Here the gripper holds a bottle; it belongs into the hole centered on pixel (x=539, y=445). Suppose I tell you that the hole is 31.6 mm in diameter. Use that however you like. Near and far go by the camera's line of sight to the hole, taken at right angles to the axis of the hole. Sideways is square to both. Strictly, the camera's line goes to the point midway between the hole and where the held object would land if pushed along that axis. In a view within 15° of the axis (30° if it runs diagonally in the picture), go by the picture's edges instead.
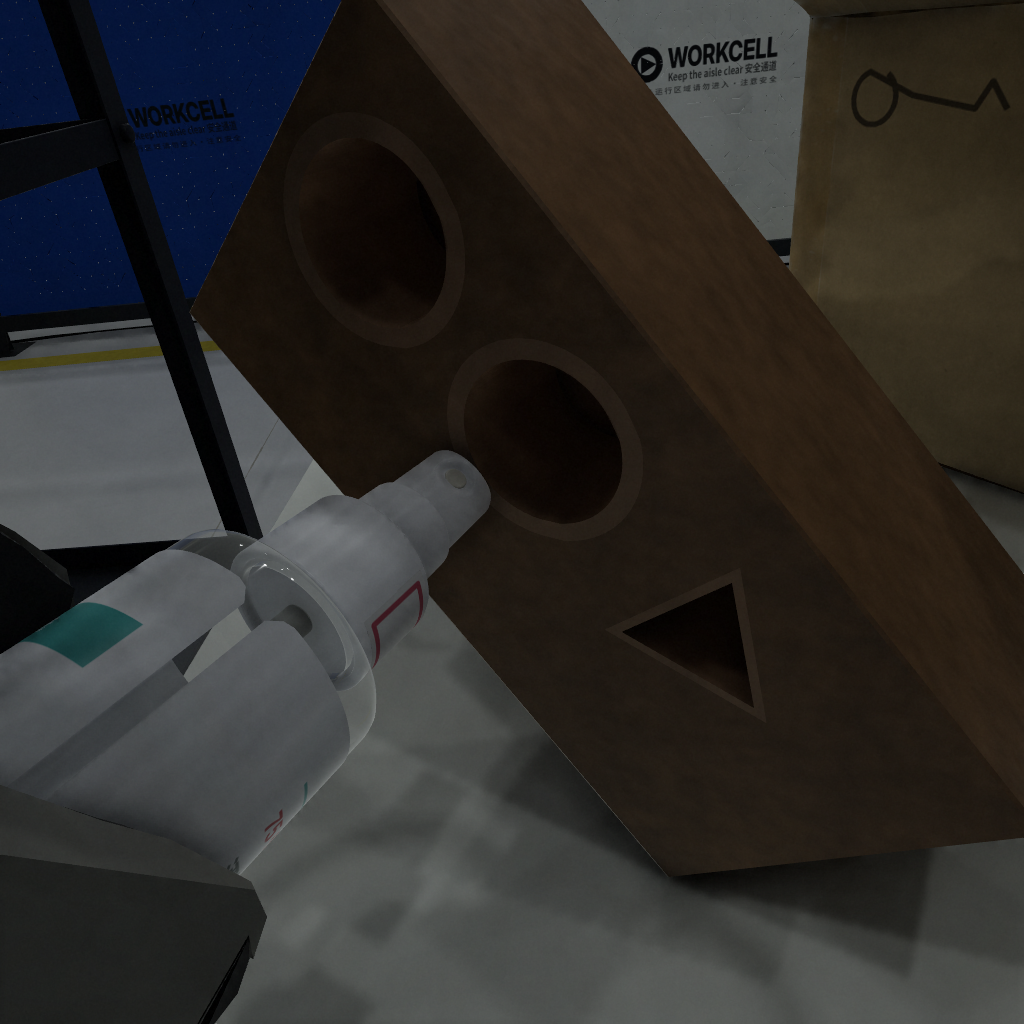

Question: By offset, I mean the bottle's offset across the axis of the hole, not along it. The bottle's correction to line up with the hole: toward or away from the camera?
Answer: Toward

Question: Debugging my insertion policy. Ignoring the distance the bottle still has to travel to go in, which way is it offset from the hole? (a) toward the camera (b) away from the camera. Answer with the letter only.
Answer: b
